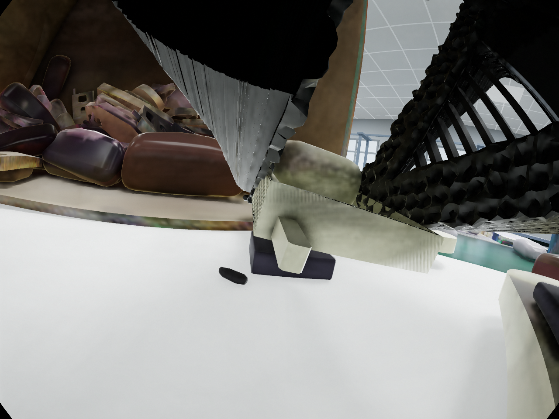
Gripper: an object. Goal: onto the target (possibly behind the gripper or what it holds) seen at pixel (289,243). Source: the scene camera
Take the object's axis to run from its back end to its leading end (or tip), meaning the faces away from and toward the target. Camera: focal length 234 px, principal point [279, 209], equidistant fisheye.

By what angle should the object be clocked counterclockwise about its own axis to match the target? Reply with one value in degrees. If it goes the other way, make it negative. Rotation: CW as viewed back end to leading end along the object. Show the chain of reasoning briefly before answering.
Across its leading end, its midline runs from [251, 180] to [342, 207]
Matched to the target, that would run from [251, 180] to [343, 208]
So it's rolled about 1° counterclockwise
=> -1
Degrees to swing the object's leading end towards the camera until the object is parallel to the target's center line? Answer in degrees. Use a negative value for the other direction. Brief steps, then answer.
If it were straight, the object would be seen about 87° from end-on
It's seen about 82° from end-on
Its back end leans 87 - 82 = 5° closer to the camera, so its leading end points farther from the camera
=> 5
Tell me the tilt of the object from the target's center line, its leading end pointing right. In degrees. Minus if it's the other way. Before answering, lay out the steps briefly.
Leading end at [299, 194]
10 mm back along its center line: [309, 165]
If it were straight, that would be at [304, 164]
The difference has a component of 4.9 px right
At about 3.07 px/mm, that's 4.9 / 3.07 = 1.6 mm
Its back end leans asin(1.6 / 10) = 9° that way, so its leading end points left
=> -9
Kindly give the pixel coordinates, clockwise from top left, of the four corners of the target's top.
[250, 229], [313, 237], [338, 260], [253, 252]
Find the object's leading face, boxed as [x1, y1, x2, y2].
[250, 167, 422, 277]
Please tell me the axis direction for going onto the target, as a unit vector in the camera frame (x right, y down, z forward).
[-0.16, 0.98, 0.12]
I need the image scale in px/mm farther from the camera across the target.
0.7
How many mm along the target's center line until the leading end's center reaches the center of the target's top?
16.9 mm
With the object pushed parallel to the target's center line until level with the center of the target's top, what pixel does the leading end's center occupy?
[291, 243]
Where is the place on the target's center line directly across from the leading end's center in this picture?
[297, 194]
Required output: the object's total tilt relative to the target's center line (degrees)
11
